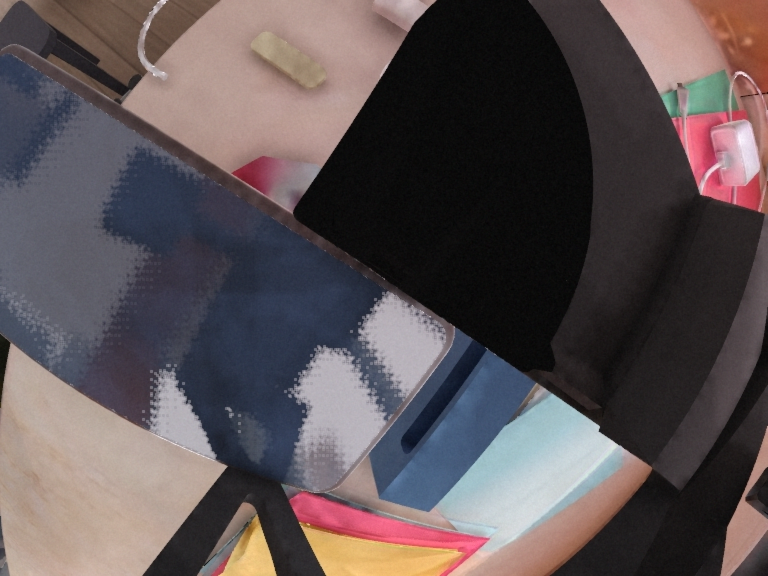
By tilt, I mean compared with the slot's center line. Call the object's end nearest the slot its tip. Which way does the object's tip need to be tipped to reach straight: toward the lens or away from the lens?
Toward the lens, by 9°.

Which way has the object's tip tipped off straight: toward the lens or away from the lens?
Away from the lens, by 9°.

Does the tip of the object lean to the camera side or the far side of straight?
It leans to the far side, by 9°.

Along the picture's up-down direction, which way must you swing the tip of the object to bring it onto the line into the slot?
Downward

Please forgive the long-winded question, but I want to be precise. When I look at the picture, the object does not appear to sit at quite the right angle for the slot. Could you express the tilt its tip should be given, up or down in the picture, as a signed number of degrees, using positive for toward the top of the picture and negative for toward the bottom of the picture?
-2°

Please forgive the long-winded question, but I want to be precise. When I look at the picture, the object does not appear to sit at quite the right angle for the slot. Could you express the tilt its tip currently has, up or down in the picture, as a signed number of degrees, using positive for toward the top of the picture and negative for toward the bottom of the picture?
+2°

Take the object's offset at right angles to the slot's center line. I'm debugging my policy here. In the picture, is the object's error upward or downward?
Downward

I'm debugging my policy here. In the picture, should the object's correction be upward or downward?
Upward

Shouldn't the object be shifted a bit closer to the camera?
No

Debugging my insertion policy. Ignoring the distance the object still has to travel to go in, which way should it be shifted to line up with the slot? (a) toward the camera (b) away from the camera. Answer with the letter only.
b

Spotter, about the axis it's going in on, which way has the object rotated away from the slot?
Clockwise
